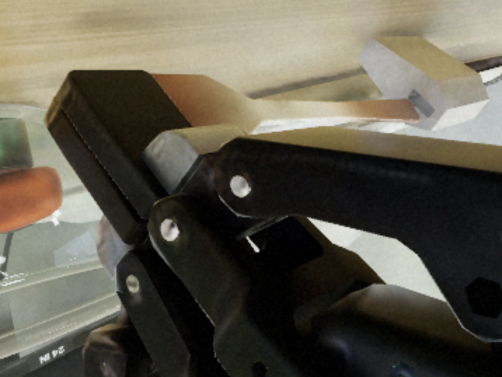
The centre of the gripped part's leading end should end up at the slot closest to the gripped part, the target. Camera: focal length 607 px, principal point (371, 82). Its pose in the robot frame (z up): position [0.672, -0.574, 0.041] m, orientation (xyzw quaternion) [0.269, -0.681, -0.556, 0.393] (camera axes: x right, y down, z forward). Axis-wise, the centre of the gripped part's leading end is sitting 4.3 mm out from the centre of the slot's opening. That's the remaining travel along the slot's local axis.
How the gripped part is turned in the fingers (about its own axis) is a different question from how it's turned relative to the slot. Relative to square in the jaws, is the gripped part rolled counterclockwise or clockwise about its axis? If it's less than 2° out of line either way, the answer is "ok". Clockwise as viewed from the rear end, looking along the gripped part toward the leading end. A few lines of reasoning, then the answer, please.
Across its leading end, its midline runs from (407, 100) to (419, 121)
Square in the fingers, that would run from (405, 102) to (421, 119)
So it's rolled about 13° clockwise
=> clockwise

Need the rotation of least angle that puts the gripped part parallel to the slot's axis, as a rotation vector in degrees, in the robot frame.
[0, -5, 4]

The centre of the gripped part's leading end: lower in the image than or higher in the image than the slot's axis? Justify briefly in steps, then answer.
Leading end at (413, 110), slot at (420, 103)
Gap along the axis ≈ 4.3 mm
Pushed straight in, it lands at (418, 109)
Its miss has a component of 5.6 px down in the image
Scale that way ≈ 2.26 px/mm
Offset = 5.6 / 2.26 = 2.5 mm
=> lower

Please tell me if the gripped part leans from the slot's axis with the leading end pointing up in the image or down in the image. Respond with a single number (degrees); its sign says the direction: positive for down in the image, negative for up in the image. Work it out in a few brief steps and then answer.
Leading end at (413, 110)
50 mm back along its center line: (353, 111)
If it were straight, that would be at (347, 125)
The difference has a component of 12.7 px up in the image
At about 2.72 px/mm, that's 12.7 / 2.72 = 4.7 mm
Its rear end leans asin(4.7 / 50) = 5° that way, so its leading end points down in the image
=> 5

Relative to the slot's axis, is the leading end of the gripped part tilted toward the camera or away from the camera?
away

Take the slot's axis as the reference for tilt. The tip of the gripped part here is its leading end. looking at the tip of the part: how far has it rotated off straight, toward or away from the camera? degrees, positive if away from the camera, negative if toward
+4°

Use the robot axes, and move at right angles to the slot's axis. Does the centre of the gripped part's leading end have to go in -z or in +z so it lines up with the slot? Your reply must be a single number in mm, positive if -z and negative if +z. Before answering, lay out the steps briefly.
Move down in the image ≈ -2.5 mm, along [0.00, 0.03, 1.00]
Move away from the camera ≈ -2.0 mm, along [0.00, 1.00, -0.03]
z: -2.5 × 1.0 + -2.0 × -0.03 = -2.4 mm
=> 2.4

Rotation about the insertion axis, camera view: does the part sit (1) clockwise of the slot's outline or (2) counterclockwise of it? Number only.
1

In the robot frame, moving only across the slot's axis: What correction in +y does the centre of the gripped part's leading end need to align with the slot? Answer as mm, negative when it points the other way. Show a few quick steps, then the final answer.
Move down in the image ≈ -2.5 mm, along [0.00, 0.03, 1.00]
Move away from the camera ≈ -2.0 mm, along [0.00, 1.00, -0.03]
y: -2.5 × 0.03 + -2.0 × 1.0 = -2.1 mm
=> -2.1

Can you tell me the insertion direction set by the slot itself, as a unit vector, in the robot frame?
[-1.00, 0.00, 0.00]

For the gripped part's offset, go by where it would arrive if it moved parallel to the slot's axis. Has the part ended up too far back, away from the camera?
Yes

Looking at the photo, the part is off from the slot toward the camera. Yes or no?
No

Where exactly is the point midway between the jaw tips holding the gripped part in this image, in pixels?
(94, 92)

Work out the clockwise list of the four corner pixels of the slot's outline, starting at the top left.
(413, 88), (435, 109), (428, 118), (406, 97)

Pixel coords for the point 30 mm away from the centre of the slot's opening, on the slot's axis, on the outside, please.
(385, 110)

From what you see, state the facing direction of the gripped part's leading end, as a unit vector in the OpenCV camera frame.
[0.50, 0.04, 0.86]
